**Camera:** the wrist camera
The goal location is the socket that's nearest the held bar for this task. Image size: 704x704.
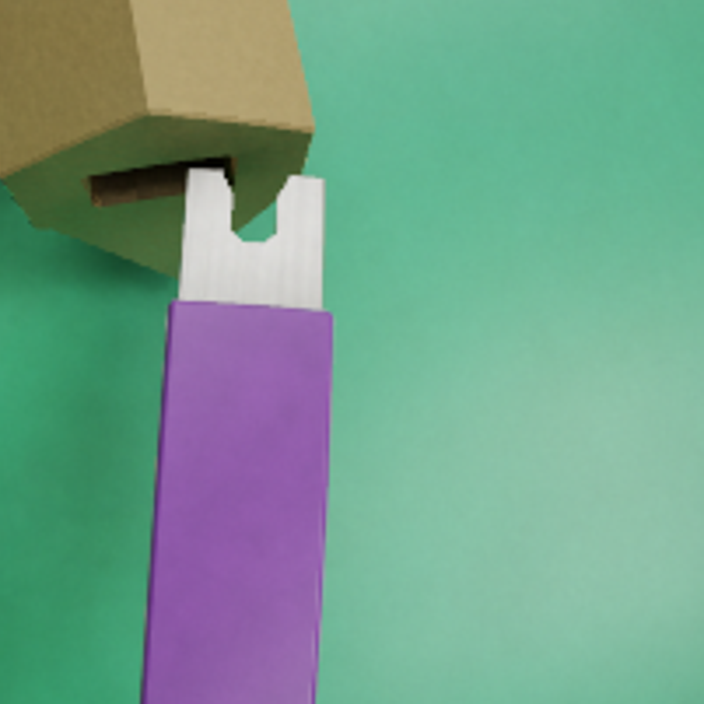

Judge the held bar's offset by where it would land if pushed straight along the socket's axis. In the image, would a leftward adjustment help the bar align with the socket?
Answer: Yes
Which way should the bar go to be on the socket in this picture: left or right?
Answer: left
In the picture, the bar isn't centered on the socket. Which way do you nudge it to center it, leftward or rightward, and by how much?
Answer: Leftward, 13 mm
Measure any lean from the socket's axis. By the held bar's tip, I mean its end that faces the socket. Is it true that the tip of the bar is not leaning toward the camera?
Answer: Yes
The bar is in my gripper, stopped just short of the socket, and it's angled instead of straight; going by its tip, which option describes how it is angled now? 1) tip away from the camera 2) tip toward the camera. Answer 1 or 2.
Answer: 1
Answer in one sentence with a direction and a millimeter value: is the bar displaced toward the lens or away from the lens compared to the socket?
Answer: It is displaced 11 mm toward the lens.
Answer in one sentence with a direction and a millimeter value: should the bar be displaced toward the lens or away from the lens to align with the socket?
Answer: It should be displaced 11 mm away from the lens.
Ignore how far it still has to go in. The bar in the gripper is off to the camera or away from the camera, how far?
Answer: To the camera, 11 mm.
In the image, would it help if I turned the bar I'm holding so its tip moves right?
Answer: No
